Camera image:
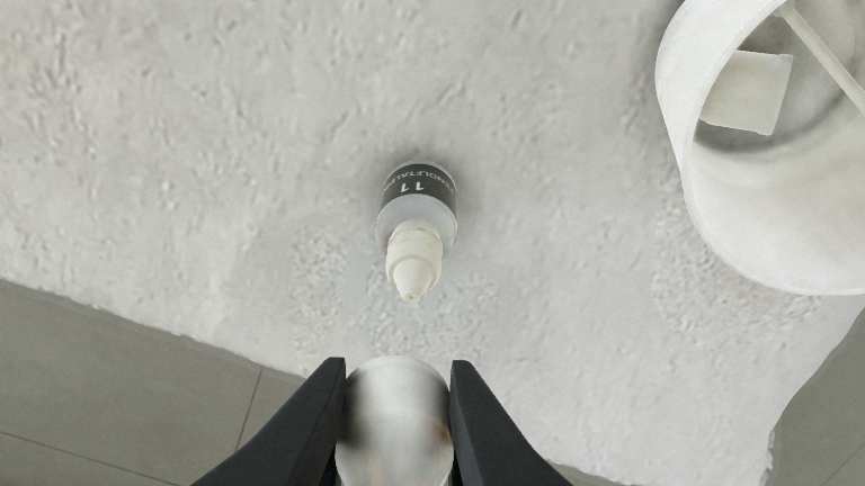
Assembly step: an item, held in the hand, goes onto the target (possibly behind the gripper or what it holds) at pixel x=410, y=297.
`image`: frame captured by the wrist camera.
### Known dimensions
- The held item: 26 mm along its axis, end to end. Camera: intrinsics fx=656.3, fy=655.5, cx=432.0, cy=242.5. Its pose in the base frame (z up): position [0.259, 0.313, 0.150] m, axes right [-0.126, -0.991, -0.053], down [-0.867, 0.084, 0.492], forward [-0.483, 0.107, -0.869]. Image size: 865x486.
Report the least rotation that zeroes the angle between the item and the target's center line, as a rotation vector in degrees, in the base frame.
[-7, -5, 0]

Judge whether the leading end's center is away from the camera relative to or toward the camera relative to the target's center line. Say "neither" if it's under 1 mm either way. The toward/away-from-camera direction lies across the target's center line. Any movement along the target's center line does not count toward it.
toward

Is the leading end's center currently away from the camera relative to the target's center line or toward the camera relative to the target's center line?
toward

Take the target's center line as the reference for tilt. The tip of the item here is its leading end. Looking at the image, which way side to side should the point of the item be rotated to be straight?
Right

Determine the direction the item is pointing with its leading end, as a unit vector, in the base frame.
[-0.09, 0.11, -0.99]

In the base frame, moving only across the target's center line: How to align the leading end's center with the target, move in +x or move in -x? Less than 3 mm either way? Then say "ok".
ok

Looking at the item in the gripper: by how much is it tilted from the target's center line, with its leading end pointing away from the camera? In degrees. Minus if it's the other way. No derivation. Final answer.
7
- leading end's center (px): [395, 400]
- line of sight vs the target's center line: 35°
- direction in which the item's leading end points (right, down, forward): [-0.05, -0.40, 0.91]
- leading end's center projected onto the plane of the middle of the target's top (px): [411, 289]
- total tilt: 8°
